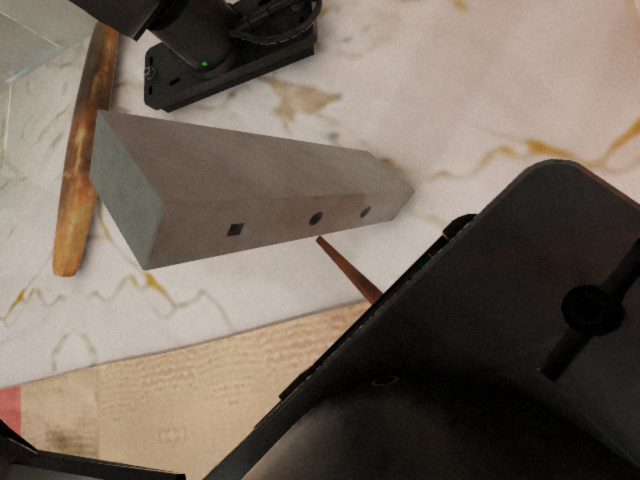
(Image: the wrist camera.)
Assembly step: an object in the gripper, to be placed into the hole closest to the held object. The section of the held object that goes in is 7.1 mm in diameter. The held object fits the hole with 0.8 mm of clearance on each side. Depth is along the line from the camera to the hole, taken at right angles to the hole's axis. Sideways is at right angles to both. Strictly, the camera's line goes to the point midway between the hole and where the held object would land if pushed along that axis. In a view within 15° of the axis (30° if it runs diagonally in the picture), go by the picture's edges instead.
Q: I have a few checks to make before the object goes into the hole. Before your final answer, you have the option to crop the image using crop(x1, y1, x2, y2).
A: crop(250, 200, 350, 300)
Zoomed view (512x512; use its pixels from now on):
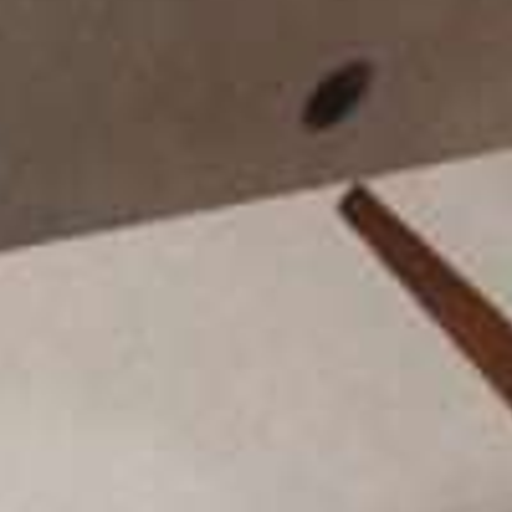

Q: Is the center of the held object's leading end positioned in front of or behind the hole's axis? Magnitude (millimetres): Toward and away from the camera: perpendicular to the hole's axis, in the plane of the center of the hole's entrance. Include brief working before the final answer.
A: Leading end at [345, 193], hole at [337, 96]
Gap along the axis ≈ 9.6 mm
Pushed straight in, it lands at [279, 122]
Its miss has a component of 21.3 px toward the viewer
Scale that way ≈ 4.76 px/mm
Offset = 21.3 / 4.76 = 4.5 mm
=> 4.5 mm in front

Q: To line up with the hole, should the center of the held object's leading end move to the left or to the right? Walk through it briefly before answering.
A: Leading end at [345, 193], hole at [337, 96]
Gap along the axis ≈ 9.6 mm
Pushed straight in, it lands at [279, 122]
Its miss has a component of 60.5 px to the left
Scale that way ≈ 10.79 px/mm
Offset = 60.5 / 10.79 = 5.6 mm
=> right

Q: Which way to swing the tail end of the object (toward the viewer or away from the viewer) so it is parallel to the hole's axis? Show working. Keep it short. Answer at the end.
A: If it were straight, the object would be seen about 67° from end-on
It's seen about 77° from end-on
Its tail end leans 77 - 67 = 10° away from the viewer, so its leading end points toward the viewer
=> toward
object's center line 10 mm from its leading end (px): [422, 272]
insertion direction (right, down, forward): [-0.63, -0.68, 0.38]
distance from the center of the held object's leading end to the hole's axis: 7.2 mm
